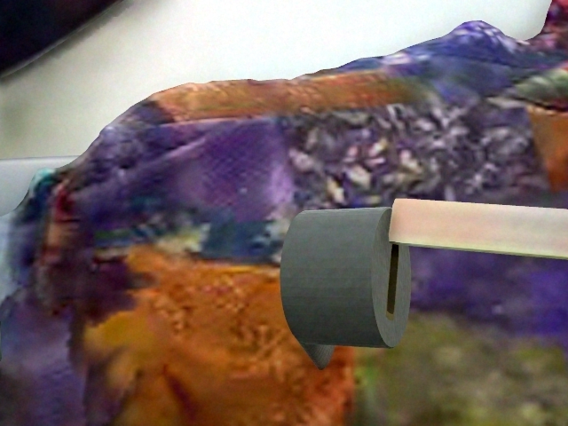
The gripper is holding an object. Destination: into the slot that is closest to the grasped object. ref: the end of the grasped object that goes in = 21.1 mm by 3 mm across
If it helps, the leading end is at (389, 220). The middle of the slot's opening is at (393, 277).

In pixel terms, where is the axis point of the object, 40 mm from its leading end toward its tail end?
(510, 229)

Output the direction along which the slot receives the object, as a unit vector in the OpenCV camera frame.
[-0.90, 0.04, 0.44]

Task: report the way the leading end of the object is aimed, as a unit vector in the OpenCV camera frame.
[-0.95, -0.07, 0.30]

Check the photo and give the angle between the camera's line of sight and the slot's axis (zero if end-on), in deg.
74°

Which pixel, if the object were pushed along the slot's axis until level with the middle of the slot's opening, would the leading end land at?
(387, 220)

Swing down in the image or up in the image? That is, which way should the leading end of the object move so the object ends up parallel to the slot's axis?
Down

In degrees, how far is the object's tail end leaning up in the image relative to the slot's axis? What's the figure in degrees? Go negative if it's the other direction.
-6

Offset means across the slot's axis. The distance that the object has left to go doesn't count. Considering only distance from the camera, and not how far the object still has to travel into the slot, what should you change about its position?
Move it farther from the camera

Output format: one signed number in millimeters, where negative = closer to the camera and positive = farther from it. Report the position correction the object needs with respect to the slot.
5.7

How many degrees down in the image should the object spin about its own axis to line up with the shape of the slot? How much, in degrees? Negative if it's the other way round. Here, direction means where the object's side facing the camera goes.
20

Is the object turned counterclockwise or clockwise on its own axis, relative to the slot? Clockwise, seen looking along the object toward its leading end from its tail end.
Clockwise

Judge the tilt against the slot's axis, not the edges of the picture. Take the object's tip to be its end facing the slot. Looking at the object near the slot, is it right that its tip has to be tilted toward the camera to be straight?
No

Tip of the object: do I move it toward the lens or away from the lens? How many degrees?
Away from the lens, 9°

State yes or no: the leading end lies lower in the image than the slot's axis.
No

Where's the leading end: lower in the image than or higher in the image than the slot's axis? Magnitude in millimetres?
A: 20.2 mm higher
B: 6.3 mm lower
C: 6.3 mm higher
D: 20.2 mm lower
A
